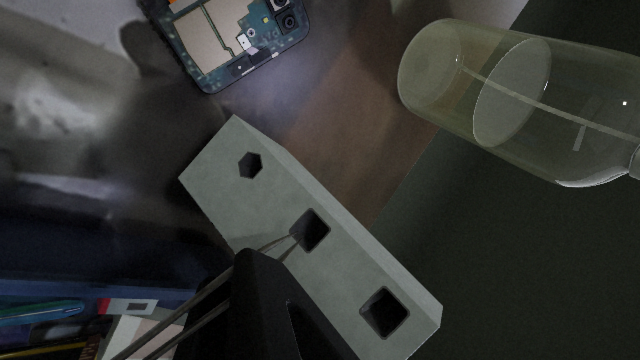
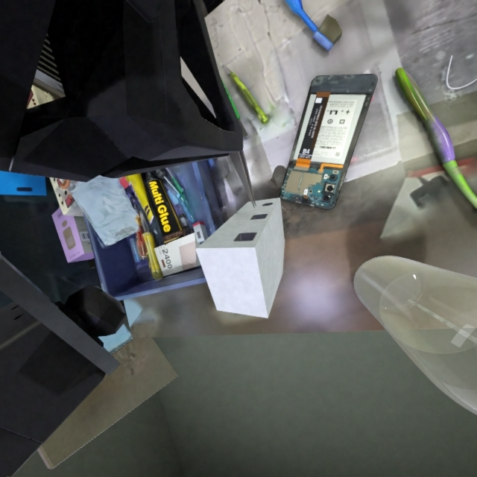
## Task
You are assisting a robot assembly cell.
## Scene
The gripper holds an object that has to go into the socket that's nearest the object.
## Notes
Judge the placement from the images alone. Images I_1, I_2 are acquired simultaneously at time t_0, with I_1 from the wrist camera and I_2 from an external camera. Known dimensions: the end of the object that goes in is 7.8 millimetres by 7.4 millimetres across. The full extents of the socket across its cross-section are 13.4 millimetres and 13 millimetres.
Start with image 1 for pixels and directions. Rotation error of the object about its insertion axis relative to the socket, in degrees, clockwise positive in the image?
+12
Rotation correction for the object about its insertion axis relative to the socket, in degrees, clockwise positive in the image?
-12
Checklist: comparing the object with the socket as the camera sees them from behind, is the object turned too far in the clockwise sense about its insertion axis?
Yes
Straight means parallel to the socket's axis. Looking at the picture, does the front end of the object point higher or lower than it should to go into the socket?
higher
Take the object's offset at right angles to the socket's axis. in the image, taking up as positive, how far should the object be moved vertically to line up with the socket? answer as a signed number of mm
+2 mm
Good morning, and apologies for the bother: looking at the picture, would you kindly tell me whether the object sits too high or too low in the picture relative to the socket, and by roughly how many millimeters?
Too low, by 2 mm
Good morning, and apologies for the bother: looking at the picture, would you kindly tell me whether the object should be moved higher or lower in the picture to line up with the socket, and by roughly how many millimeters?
Higher, by 2 mm
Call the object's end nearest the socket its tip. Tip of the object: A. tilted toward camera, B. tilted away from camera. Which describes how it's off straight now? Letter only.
B
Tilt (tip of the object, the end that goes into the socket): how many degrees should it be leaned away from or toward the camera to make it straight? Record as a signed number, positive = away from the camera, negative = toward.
-11°
